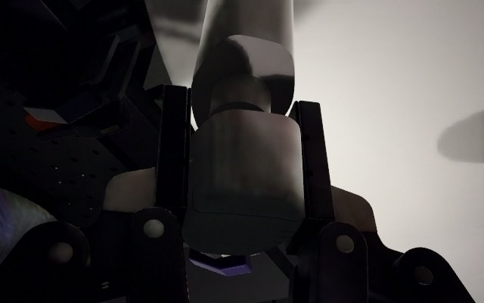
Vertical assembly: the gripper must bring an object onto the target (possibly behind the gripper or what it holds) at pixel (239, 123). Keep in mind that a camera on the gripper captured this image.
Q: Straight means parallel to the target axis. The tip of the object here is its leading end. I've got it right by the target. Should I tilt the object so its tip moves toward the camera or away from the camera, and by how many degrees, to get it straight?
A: Tip away from the camera, 10°

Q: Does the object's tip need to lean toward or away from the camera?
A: It needs to lean away from the camera.

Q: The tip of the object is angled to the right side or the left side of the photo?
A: It is angled to the left side.

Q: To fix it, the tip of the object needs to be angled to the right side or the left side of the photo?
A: It needs to be angled to the right side.

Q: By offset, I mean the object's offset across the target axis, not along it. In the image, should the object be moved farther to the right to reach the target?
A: No

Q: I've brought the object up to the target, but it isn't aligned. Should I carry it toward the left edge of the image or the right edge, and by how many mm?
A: The left edge, 0.8 mm

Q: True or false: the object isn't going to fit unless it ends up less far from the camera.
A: False

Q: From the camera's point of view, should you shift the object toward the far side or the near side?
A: The far side

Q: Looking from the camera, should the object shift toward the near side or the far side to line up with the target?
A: Far side
